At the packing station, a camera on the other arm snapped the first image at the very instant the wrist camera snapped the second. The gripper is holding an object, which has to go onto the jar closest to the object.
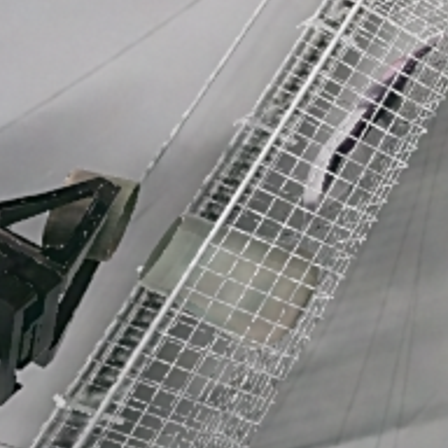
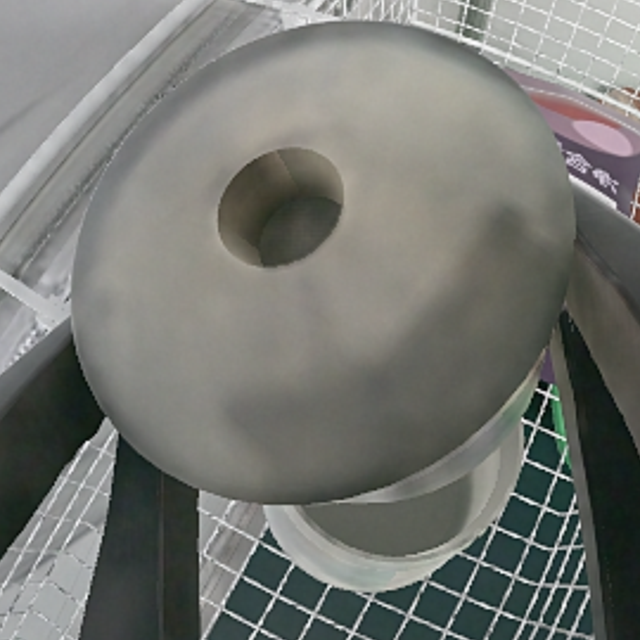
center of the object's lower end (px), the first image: [124, 221]
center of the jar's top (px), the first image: [160, 246]
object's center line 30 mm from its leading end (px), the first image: [68, 210]
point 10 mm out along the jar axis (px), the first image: [144, 240]
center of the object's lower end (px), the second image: [370, 326]
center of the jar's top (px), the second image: [401, 433]
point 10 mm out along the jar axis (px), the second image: [407, 420]
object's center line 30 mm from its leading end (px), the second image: [301, 235]
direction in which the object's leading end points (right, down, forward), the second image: [0.30, 0.35, 0.89]
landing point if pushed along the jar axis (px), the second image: [362, 378]
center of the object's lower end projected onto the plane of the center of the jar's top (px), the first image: [164, 237]
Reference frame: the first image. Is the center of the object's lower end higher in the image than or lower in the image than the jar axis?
higher
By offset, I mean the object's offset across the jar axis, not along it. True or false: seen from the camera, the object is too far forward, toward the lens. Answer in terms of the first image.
False
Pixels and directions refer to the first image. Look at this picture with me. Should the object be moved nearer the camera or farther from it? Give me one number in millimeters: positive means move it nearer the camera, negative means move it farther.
+11 mm
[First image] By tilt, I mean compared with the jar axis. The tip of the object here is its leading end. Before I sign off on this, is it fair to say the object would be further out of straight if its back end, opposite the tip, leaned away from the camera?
Yes
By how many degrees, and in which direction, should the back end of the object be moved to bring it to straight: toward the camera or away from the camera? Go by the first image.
11.4°, toward the camera
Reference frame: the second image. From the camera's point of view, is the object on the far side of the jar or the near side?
The far side
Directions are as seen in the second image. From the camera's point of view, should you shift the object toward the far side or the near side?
The near side
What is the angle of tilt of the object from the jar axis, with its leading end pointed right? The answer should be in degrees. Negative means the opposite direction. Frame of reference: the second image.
13.9
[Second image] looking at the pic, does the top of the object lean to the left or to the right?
left
